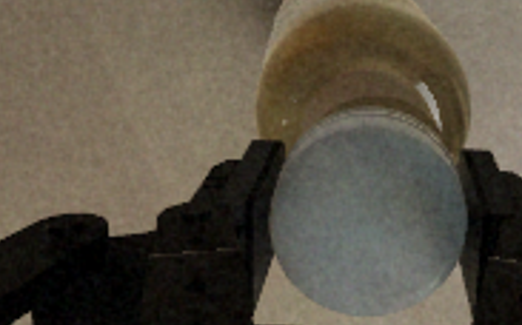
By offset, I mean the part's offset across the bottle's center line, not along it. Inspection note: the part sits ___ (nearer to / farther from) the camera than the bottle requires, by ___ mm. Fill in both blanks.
Farther from, 4.2 mm
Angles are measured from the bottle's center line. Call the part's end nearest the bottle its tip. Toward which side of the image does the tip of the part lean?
Right
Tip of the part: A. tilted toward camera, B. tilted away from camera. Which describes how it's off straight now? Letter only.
B
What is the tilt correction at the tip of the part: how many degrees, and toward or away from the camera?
7.2° toward the camera
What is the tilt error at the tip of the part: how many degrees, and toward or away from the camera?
7.2° away from the camera
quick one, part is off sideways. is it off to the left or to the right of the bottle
to the left
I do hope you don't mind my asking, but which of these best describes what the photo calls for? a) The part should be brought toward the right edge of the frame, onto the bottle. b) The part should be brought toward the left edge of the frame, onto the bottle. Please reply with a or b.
a
